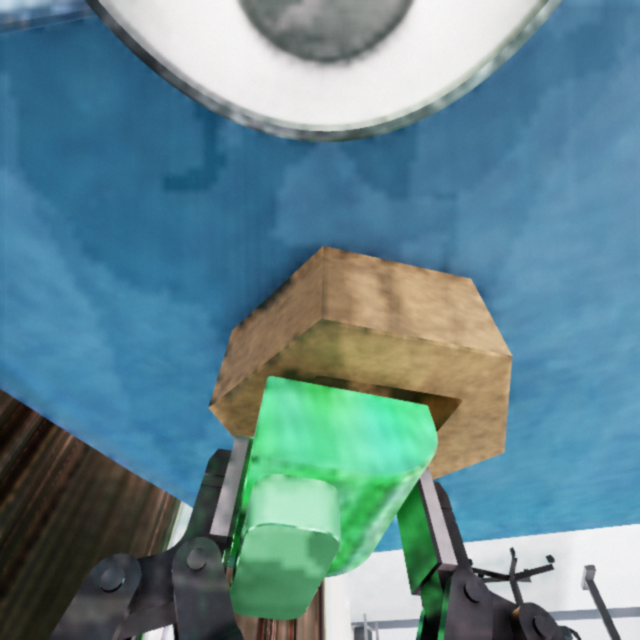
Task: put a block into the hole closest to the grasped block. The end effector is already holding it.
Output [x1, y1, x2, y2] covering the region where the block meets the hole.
[120, 240, 510, 630]
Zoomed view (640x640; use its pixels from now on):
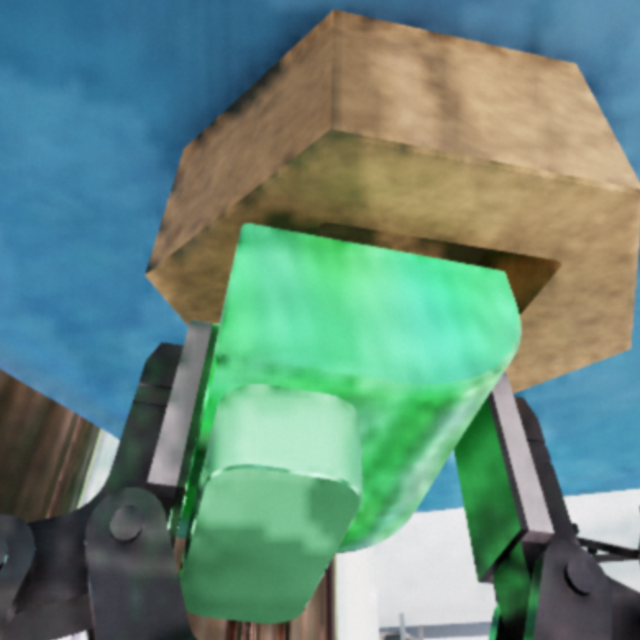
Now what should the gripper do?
Tilt the block's tail end 9° away from the camera, pivoting on its leading end. Move the block 16.5 mm right and 10.7 mm away from the camera. Then guide it straight in.
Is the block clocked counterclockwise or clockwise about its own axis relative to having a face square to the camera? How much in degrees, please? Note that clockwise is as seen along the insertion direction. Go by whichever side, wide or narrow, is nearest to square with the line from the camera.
Clockwise, 15°
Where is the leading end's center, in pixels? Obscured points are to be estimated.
(341, 340)
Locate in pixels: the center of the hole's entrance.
(402, 316)
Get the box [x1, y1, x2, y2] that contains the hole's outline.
[271, 219, 565, 385]
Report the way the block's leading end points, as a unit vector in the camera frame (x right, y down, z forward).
[0.01, -0.52, 0.85]
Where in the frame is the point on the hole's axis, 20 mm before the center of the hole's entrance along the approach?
(408, 386)
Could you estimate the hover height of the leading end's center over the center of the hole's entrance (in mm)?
12.9 mm
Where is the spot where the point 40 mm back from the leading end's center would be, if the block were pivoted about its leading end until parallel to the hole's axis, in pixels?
(340, 524)
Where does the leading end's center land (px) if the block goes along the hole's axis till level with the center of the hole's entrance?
(341, 296)
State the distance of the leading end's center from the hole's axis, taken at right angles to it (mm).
19.6 mm
